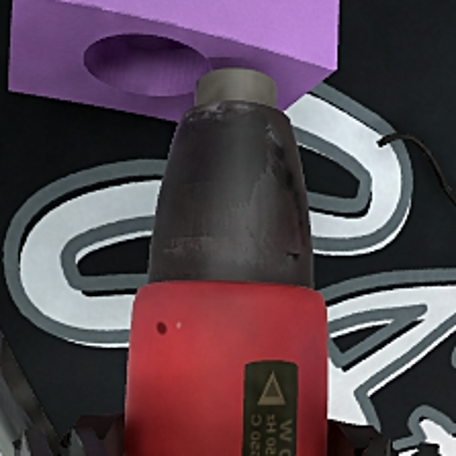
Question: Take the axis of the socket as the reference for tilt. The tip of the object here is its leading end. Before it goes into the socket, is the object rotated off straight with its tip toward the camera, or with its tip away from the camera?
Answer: It's rotated with its tip toward the camera.

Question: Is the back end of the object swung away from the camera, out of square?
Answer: Yes

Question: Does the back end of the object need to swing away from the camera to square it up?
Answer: No

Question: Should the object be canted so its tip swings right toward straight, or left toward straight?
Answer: Right

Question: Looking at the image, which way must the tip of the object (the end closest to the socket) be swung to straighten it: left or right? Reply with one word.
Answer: right

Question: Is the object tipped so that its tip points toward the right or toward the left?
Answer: Its tip points toward the left.

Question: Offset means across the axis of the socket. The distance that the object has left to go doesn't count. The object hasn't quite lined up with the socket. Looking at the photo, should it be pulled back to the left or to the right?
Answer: It should be pulled back to the left.

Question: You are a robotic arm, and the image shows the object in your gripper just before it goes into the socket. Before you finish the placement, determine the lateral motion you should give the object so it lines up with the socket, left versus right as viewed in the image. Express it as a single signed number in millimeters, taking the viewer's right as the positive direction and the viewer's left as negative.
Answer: -36.0 mm

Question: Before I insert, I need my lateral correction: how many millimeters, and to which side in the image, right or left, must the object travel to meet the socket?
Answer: 36.0 mm, left

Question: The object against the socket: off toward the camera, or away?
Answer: toward the camera
